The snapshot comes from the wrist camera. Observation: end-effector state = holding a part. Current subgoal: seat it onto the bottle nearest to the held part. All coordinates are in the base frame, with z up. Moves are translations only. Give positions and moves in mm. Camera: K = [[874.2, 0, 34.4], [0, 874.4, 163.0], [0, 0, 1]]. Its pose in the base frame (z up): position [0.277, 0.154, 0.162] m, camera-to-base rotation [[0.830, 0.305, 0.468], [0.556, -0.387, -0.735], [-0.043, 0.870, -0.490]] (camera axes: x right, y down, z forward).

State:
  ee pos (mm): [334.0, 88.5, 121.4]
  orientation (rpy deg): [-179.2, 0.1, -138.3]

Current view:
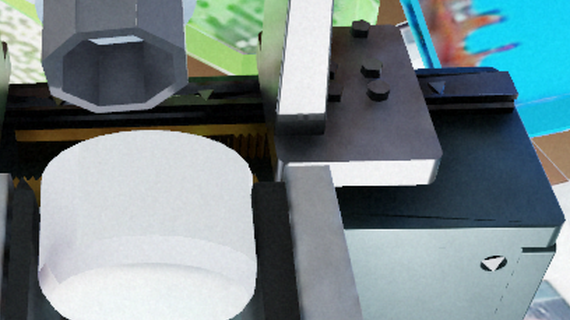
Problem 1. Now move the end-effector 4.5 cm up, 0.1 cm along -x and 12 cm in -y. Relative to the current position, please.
[-1.0, -120.0, 45.0]
